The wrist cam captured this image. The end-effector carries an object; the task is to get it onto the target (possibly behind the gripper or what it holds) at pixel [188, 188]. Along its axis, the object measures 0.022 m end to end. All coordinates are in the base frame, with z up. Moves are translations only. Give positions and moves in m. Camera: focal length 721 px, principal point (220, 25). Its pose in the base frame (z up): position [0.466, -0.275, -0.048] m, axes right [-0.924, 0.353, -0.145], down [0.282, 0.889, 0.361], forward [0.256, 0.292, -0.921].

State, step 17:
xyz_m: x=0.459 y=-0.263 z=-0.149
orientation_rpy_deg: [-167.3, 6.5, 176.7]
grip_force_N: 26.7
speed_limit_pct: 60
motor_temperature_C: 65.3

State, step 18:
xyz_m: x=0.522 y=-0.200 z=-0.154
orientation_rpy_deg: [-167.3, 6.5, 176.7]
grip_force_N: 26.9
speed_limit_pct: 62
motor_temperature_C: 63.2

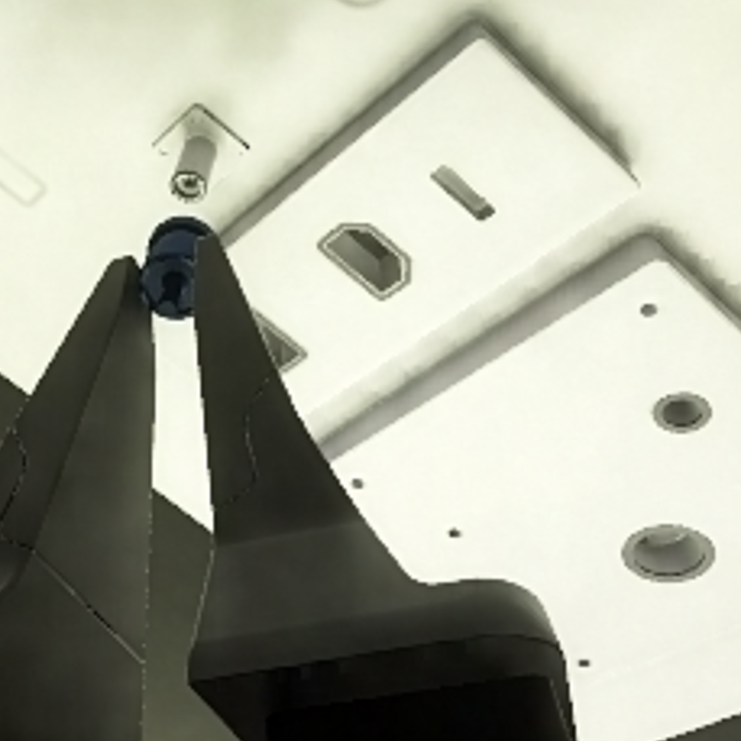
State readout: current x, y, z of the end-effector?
x=0.522 y=-0.200 z=-0.154

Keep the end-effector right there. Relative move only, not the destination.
x=0.000 y=0.000 z=0.000
